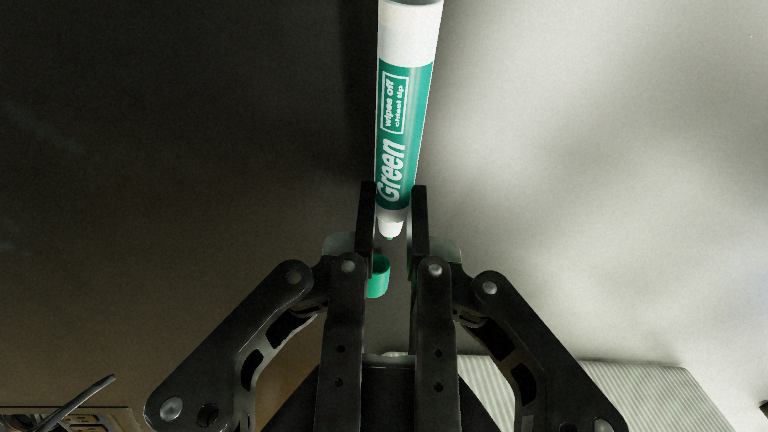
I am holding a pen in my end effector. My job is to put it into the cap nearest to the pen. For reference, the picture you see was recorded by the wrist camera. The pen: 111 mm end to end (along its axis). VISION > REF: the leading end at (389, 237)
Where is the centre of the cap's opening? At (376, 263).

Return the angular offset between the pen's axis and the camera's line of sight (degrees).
39 degrees
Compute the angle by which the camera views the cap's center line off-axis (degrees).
38 degrees
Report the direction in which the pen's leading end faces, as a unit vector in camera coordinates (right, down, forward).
[-0.05, 0.67, 0.74]
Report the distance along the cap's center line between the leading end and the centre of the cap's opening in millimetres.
26.7 mm
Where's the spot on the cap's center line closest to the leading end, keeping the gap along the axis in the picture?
(378, 232)
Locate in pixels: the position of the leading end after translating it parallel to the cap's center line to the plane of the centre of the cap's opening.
(385, 269)
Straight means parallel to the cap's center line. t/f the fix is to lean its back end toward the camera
false
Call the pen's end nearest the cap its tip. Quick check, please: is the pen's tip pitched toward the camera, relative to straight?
No
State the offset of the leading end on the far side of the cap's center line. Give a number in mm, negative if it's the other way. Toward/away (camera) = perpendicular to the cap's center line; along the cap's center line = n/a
-3.2
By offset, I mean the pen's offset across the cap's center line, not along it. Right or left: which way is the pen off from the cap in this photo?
It's off to the right.
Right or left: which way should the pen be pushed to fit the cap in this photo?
It should be pushed to the left.
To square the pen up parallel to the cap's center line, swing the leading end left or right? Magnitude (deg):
Left, 1 degree
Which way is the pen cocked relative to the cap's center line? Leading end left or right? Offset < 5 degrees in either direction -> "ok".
ok
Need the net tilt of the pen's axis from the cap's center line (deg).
4 degrees
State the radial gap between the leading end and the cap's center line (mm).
6.5 mm
